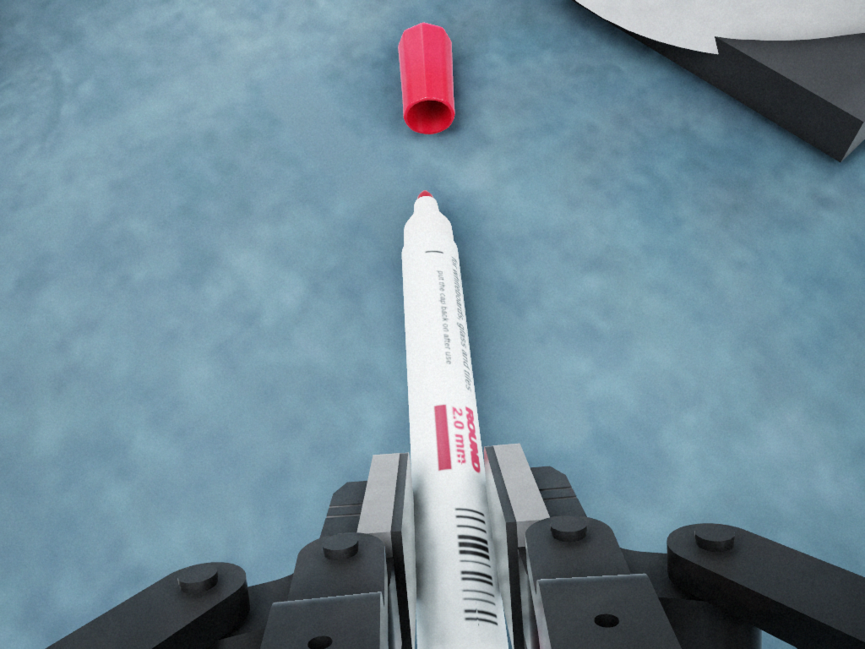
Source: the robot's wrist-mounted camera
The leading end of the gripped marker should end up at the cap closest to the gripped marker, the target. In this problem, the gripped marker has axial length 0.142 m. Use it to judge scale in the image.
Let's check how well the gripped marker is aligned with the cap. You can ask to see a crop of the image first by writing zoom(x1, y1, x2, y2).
zoom(280, 60, 570, 350)
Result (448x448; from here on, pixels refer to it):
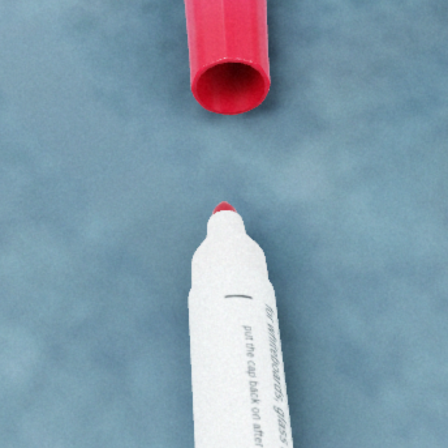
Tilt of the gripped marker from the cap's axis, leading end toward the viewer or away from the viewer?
away
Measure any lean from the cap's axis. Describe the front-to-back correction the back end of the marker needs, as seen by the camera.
Leaning away from the camera
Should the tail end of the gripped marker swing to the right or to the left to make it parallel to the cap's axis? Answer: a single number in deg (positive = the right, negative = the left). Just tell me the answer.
-1
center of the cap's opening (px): (230, 87)
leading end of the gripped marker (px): (223, 204)
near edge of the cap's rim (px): (229, 61)
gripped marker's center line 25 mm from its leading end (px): (231, 294)
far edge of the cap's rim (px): (232, 112)
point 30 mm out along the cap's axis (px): (238, 209)
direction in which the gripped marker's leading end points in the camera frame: [-0.06, -0.71, 0.70]
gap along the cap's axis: 29 mm
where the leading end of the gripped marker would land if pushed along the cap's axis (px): (217, 88)
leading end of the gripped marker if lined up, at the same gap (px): (237, 203)
